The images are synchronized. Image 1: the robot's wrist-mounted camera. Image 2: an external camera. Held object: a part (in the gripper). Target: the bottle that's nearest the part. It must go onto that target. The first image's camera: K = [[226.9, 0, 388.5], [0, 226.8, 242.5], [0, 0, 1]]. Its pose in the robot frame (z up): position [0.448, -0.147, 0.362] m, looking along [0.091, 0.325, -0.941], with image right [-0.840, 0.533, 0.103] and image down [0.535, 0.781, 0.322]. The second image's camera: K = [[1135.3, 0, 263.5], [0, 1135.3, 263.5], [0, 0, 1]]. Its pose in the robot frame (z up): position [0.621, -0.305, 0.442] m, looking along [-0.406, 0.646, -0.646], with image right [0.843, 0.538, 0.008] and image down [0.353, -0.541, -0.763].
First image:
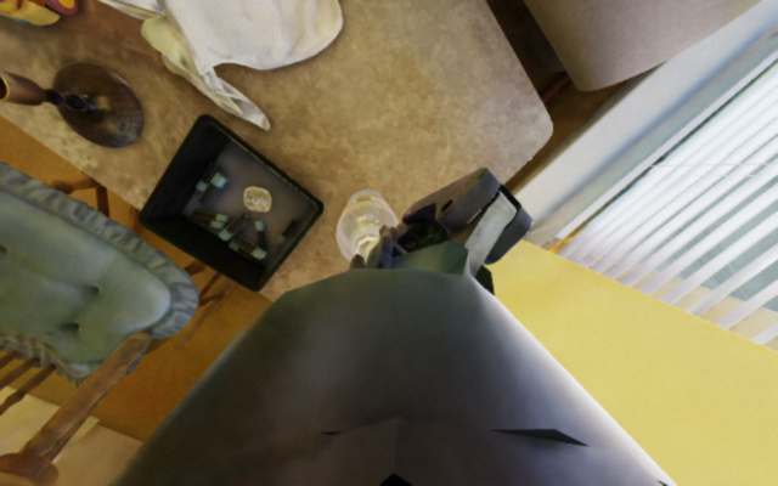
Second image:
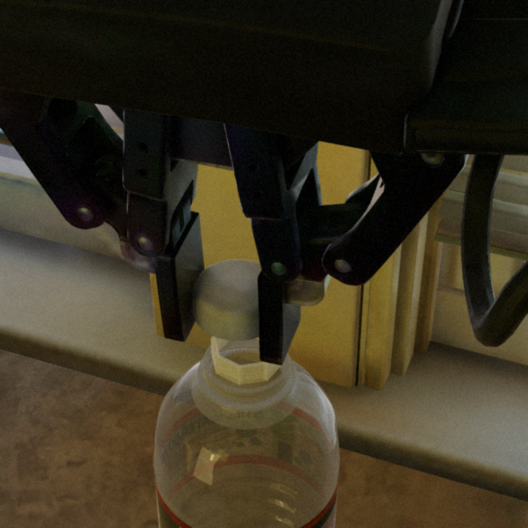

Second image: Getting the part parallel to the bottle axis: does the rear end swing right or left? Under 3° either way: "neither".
neither
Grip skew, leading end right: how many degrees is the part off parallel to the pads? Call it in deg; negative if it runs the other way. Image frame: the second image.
-1
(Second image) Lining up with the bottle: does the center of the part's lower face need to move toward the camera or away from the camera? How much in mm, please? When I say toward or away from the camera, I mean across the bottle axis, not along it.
Toward, 8.6 mm
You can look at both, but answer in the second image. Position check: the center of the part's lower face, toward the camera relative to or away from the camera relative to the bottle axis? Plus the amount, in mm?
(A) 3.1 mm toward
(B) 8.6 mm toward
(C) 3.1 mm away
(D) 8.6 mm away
D
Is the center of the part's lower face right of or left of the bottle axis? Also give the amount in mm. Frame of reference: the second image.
Left, 2.9 mm
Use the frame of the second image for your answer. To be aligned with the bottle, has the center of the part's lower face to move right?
Yes
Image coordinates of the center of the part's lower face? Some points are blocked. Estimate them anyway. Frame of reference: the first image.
[382, 255]
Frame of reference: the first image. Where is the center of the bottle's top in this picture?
[370, 252]
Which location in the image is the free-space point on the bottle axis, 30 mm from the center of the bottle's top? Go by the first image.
[371, 268]
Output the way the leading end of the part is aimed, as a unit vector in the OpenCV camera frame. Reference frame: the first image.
[-0.11, -0.33, 0.94]
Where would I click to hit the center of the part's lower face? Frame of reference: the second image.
[237, 310]
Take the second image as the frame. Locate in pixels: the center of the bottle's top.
[246, 342]
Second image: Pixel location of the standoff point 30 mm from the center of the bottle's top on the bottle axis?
[246, 269]
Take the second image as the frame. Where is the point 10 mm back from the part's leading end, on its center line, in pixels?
[237, 286]
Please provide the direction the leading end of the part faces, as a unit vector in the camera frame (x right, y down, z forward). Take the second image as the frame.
[-0.01, 0.77, 0.64]
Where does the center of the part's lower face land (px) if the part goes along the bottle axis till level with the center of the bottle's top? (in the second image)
[237, 323]
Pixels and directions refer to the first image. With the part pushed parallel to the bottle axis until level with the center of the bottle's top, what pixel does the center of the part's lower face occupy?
[381, 252]
